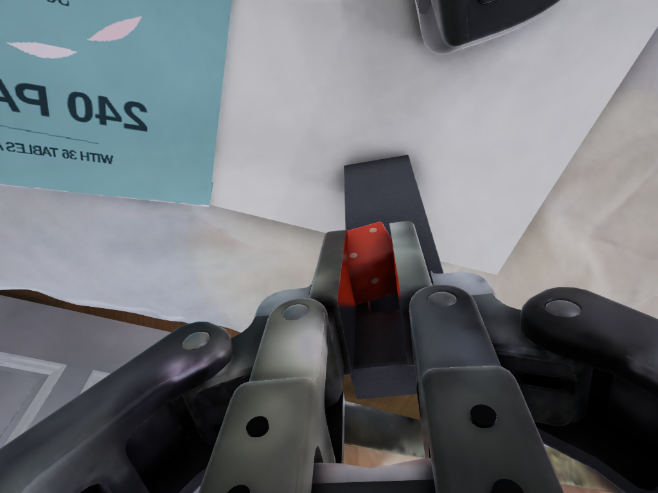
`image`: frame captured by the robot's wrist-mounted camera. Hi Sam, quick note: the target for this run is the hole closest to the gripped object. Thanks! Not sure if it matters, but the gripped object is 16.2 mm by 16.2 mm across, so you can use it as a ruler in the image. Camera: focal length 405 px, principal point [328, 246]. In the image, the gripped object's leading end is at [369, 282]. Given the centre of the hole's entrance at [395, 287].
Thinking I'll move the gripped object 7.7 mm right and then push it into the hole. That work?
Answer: Not yet. Twist the gripped object 13 deg clockwise, as seen from its tail end. Then make that move, and guide it straight in.
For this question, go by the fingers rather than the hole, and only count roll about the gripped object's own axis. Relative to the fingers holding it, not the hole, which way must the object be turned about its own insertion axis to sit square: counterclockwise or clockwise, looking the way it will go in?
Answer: Clockwise
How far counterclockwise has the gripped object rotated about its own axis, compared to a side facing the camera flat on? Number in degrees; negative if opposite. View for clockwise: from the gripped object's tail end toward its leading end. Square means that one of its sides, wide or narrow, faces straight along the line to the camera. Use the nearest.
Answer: 11
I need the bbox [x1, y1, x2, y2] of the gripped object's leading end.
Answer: [338, 259, 403, 307]
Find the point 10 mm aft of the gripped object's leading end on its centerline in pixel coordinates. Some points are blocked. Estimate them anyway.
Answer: [366, 258]
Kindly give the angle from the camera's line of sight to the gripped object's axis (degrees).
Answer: 45
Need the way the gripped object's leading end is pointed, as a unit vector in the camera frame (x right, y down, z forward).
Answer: [0.17, 0.76, 0.63]
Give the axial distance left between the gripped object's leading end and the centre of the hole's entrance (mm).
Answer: 4.2
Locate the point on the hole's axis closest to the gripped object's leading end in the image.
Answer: [394, 277]
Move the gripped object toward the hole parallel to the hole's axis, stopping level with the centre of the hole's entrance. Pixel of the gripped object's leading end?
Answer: [371, 291]
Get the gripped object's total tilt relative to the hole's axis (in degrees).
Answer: 1
